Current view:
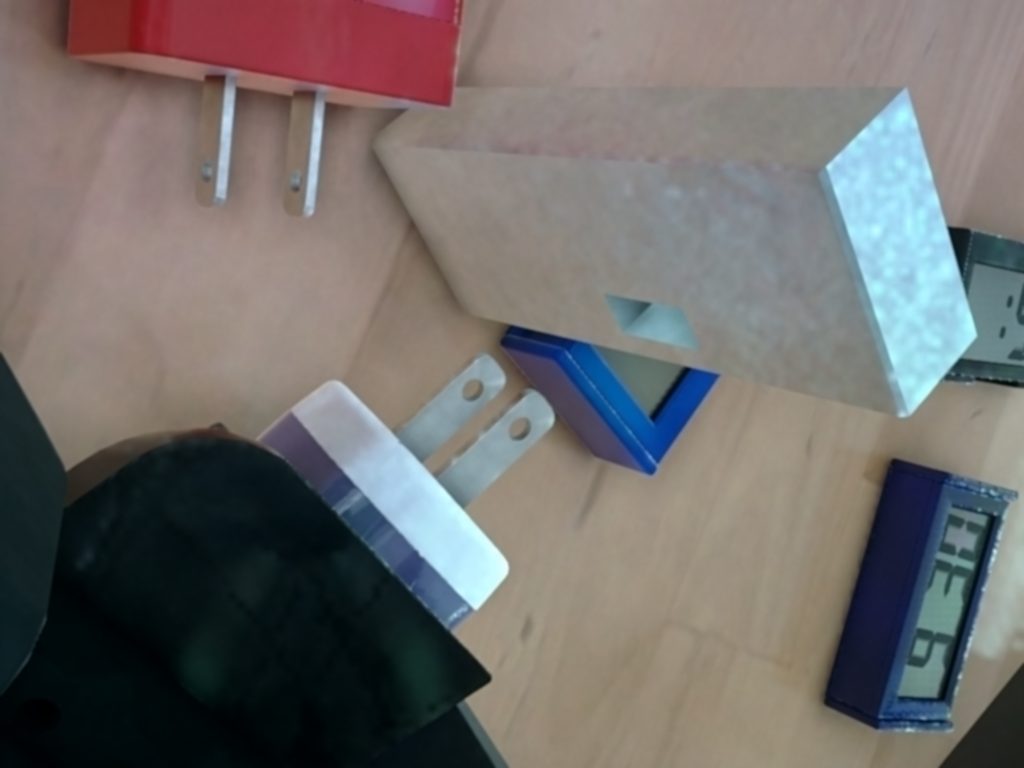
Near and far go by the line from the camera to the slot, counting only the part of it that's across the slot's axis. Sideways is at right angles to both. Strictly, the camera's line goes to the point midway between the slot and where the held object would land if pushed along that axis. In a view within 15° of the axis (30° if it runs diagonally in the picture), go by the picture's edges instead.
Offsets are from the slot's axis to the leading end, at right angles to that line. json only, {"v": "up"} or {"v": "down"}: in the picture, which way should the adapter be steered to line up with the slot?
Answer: {"v": "down"}
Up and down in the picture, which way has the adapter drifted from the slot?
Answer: Up
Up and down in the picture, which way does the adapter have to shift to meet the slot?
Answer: Down
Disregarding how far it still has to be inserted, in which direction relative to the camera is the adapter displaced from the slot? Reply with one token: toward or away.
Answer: away
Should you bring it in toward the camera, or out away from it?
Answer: In toward the camera
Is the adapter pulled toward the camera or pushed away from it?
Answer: pushed
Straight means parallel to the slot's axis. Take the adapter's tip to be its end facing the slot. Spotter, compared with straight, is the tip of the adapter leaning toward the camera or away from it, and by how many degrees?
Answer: Toward the camera, 15.6°
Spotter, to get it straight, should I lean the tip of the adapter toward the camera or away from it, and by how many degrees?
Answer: Away from the camera, 15.6°
